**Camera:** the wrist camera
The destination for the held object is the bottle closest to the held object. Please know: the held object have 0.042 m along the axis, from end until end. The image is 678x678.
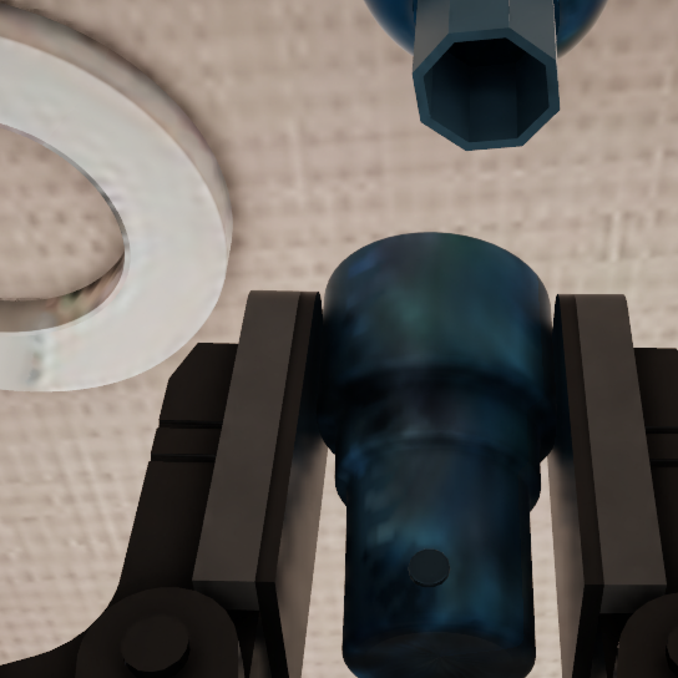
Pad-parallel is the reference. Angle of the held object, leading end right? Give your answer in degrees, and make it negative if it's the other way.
0
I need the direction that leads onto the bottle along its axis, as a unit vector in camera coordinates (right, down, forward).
[0.01, -0.73, 0.68]
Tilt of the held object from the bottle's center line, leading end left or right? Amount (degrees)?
0°
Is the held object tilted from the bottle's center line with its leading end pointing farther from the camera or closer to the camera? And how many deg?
5° closer
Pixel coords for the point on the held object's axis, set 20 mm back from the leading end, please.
(433, 458)
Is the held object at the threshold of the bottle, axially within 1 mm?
No
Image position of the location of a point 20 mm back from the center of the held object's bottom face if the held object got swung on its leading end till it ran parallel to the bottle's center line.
(433, 448)
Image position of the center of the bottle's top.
(486, 93)
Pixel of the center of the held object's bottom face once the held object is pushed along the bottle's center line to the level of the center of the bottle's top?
(443, 112)
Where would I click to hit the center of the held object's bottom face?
(438, 303)
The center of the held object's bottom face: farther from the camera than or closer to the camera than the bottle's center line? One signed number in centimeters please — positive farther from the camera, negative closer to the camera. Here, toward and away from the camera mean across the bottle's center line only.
0.29
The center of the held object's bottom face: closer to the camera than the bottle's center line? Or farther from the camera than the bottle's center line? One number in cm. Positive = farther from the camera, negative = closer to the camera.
0.29
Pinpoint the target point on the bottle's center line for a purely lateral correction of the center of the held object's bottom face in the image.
(488, 284)
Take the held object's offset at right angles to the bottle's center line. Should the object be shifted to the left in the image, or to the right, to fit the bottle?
It should be shifted to the right.
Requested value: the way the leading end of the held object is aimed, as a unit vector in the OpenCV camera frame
[0.01, -0.79, 0.61]
